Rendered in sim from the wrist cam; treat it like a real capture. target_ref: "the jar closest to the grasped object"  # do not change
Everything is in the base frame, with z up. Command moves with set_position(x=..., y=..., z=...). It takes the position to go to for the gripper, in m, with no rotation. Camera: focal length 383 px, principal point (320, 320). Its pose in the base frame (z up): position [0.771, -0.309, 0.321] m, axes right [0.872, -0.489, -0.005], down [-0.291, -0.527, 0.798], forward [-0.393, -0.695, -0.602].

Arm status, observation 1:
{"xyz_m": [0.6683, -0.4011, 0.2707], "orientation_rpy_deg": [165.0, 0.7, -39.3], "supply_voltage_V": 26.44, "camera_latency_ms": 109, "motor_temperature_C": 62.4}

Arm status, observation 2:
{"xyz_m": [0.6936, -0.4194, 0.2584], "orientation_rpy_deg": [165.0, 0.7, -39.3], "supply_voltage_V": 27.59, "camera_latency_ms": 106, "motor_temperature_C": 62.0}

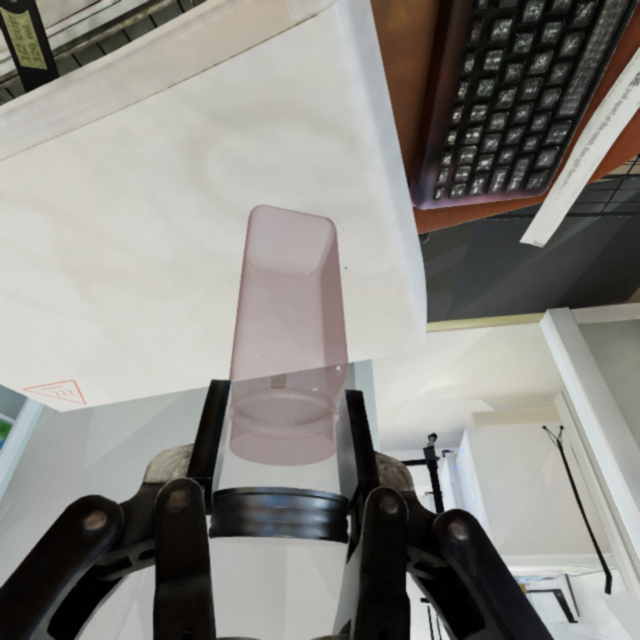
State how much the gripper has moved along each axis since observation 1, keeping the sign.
[0.0253, -0.0183, -0.0123]
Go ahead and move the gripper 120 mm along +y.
set_position(x=0.6936, y=-0.2994, z=0.2584)
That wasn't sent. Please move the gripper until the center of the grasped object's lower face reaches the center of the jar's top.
set_position(x=0.6932, y=-0.4198, z=0.2425)
